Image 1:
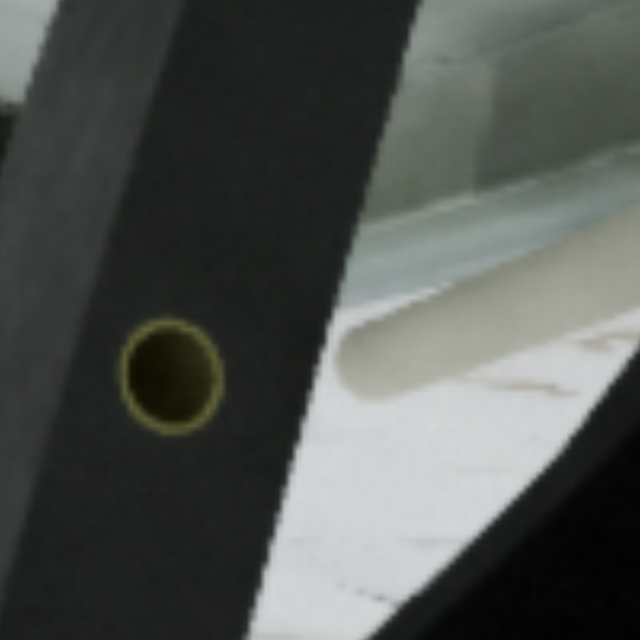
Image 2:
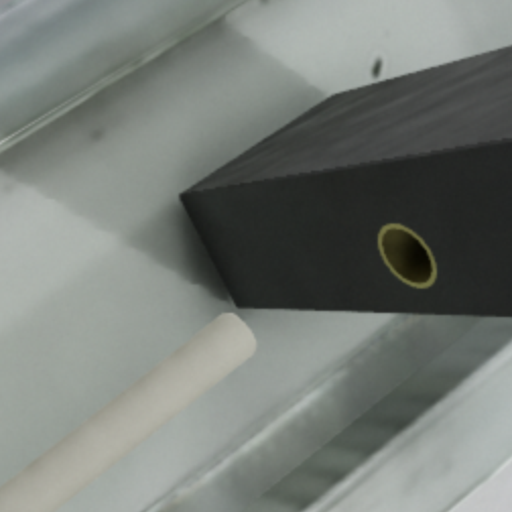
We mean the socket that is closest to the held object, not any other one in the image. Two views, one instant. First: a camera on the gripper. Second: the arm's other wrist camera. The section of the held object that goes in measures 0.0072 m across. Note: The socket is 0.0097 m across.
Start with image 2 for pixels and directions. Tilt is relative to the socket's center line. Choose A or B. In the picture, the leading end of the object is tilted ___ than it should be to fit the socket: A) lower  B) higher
B
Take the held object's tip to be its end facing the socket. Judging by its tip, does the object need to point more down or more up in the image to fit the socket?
down
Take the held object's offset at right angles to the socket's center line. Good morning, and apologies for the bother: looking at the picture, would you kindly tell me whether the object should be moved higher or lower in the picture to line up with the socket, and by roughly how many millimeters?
Lower, by 5.3 mm
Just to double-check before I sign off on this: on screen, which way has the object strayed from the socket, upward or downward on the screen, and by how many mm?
Upward, 5.3 mm
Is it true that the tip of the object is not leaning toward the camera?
No
